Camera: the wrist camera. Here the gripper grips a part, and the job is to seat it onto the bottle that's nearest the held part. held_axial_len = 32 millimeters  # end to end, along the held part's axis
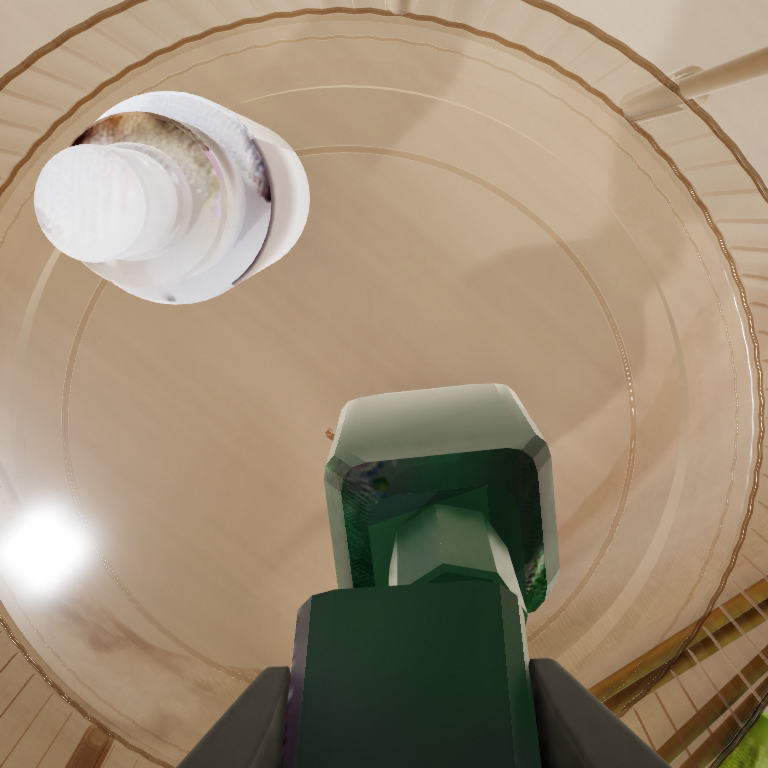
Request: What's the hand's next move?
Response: Tilt the part's rear end 2° to the right and 14° nearer to the camera, pivoting on its leading end. Shift the part 7 mm to the right and 9 mm further from the camera. Then push it straight on.
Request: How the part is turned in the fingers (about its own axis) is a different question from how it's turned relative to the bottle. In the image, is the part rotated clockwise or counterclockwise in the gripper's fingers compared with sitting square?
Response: counterclockwise
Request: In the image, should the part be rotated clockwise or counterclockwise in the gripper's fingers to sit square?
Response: clockwise
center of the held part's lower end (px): (414, 669)
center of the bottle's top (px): (457, 628)
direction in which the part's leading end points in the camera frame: [0.02, -0.44, 0.90]
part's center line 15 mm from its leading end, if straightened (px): (416, 734)
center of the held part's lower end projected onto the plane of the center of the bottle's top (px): (410, 580)
